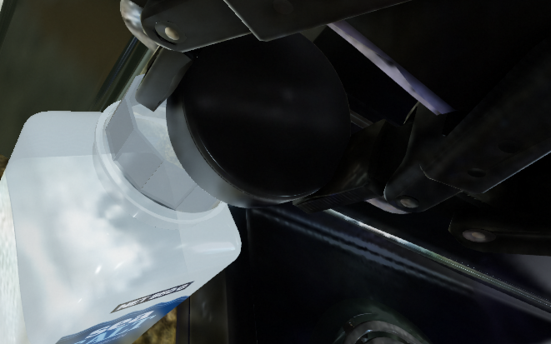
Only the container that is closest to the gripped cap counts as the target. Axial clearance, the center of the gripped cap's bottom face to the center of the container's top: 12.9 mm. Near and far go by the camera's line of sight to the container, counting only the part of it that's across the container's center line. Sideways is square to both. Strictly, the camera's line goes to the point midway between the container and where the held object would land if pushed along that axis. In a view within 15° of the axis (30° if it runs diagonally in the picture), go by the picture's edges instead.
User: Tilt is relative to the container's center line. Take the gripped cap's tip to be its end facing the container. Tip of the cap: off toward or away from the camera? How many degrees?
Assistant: Away, 27°

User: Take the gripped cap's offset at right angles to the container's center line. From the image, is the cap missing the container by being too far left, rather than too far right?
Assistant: No

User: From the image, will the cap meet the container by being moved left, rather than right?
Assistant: Yes
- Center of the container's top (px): [194, 124]
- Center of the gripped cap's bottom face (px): [246, 124]
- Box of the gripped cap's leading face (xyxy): [165, 45, 317, 208]
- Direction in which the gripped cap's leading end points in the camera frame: [-0.43, 0.22, 0.88]
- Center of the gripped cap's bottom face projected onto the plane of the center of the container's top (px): [224, 148]
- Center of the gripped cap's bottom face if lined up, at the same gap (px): [215, 98]
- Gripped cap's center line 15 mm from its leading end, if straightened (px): [275, 92]
